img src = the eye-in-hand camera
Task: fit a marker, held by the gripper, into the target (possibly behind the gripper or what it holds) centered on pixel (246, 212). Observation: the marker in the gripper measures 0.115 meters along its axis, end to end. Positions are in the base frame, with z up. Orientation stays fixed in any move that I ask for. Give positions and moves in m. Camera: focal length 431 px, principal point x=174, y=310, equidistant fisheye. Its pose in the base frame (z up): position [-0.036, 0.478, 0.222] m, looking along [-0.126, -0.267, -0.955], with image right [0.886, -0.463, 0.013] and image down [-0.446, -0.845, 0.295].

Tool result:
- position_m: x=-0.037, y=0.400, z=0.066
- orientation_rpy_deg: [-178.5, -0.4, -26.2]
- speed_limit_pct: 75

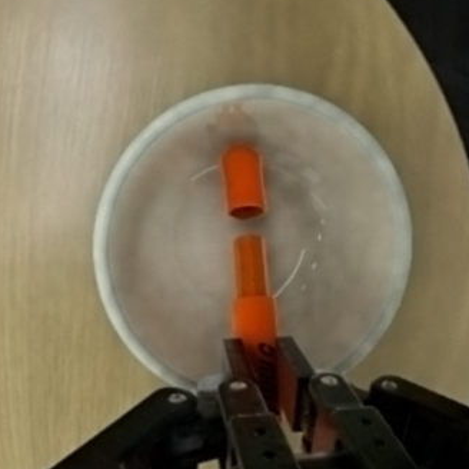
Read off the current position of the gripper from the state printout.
x=-0.037, y=0.400, z=0.066
